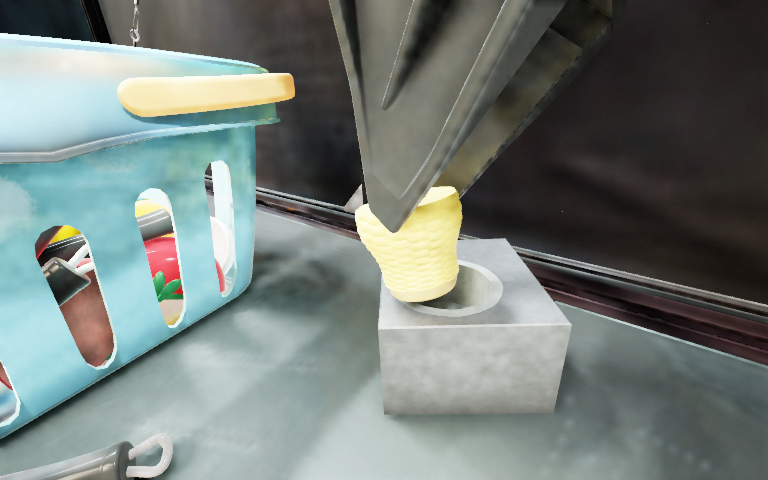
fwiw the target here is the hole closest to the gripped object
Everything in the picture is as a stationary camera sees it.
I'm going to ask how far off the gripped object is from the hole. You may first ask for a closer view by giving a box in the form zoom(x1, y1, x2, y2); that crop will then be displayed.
zoom(290, 110, 560, 380)
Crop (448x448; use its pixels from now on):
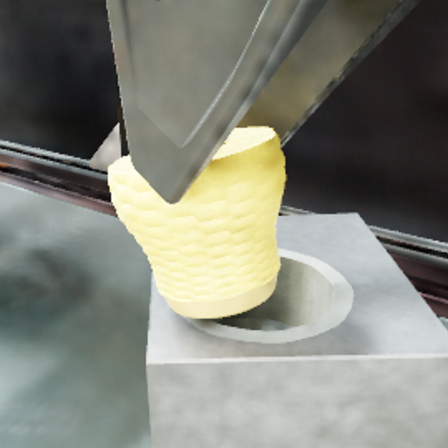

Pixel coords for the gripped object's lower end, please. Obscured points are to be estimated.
(222, 293)

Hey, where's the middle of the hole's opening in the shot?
(256, 287)

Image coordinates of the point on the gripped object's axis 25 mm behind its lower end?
(200, 192)

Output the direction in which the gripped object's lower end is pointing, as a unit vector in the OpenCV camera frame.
[0.23, 0.94, 0.26]

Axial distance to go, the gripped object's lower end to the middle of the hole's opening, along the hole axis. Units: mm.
4 mm

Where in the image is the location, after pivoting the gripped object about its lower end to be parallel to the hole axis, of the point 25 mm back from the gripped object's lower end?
(221, 194)

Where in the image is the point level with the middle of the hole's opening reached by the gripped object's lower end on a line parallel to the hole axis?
(222, 308)

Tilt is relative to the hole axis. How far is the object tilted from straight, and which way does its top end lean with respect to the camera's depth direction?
6 degrees, top end away from the camera

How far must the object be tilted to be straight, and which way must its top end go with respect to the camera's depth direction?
6 degrees, top end toward the camera

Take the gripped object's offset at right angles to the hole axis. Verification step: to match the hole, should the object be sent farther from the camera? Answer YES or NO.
YES

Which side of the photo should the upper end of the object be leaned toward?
The right.

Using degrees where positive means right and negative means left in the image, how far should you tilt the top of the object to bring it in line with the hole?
11°
